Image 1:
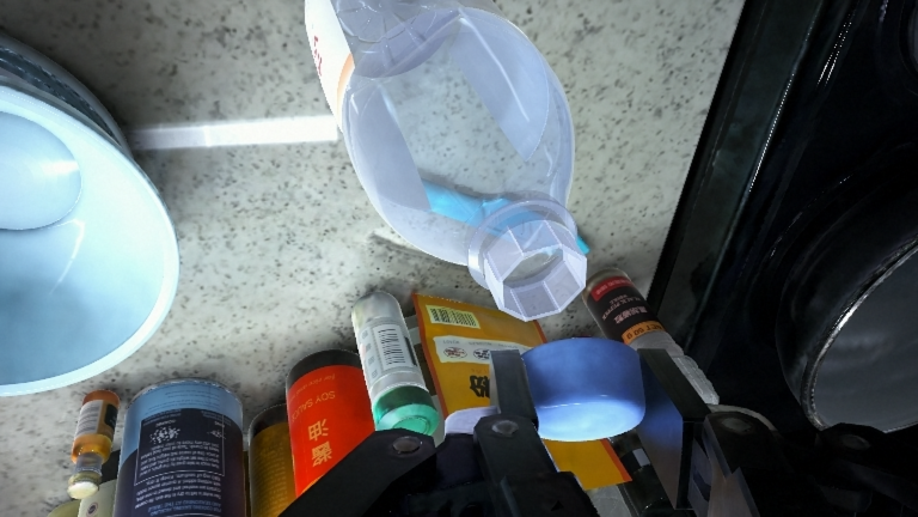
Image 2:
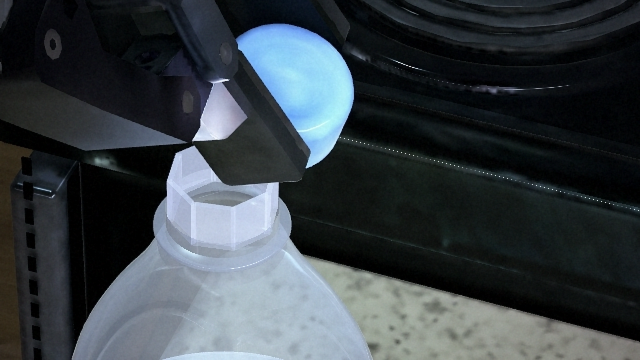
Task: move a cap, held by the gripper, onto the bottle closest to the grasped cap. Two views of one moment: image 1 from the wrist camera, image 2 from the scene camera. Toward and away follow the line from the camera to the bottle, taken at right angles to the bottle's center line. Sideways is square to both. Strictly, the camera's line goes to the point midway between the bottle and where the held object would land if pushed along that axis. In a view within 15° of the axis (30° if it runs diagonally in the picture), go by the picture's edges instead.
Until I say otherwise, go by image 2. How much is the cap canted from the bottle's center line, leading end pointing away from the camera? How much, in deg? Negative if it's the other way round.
19
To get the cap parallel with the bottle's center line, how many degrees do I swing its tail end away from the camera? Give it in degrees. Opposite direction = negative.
19
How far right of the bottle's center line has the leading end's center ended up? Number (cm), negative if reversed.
1.16
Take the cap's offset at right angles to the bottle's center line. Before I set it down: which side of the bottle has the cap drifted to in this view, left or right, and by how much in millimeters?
Right, 11.6 millimeters
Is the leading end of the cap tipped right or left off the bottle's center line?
Left
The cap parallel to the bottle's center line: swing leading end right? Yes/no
Yes
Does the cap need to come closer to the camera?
No.
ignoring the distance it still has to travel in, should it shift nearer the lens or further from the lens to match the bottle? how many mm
further from the lens, 0.9 mm
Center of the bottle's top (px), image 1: (542, 284)
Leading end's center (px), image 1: (575, 364)
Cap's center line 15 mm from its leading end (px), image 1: (582, 421)
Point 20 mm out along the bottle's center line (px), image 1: (572, 336)
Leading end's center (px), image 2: (273, 112)
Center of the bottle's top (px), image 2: (223, 173)
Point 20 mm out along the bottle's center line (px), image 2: (223, 108)
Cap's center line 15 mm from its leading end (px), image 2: (289, 78)
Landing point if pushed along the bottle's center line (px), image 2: (272, 176)
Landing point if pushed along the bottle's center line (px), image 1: (547, 313)
